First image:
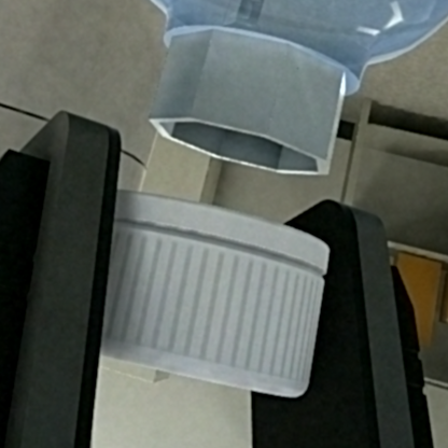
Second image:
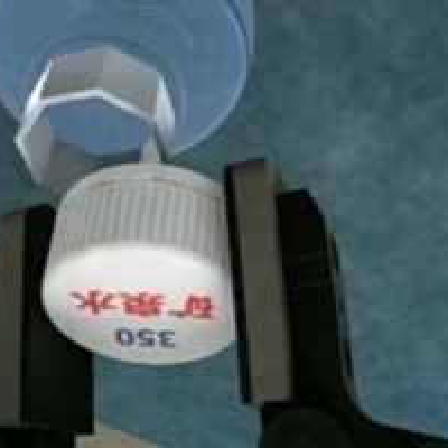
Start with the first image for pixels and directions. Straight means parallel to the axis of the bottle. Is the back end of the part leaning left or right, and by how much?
Right, 3°
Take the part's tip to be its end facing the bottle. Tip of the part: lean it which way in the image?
Right
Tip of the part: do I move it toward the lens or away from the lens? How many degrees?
Toward the lens, 2°
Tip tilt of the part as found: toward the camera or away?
As found, the tip is tilted 2° away from the camera.
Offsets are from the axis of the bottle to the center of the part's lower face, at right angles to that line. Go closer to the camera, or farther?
Farther.
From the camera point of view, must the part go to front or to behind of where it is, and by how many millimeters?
To behind, 13 mm
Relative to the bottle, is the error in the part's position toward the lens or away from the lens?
Toward the lens
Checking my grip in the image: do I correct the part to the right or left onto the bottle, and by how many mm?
Right, 3 mm
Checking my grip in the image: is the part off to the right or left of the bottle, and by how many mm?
Left, 3 mm
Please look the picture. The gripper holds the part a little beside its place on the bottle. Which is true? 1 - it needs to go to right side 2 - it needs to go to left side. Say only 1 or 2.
1
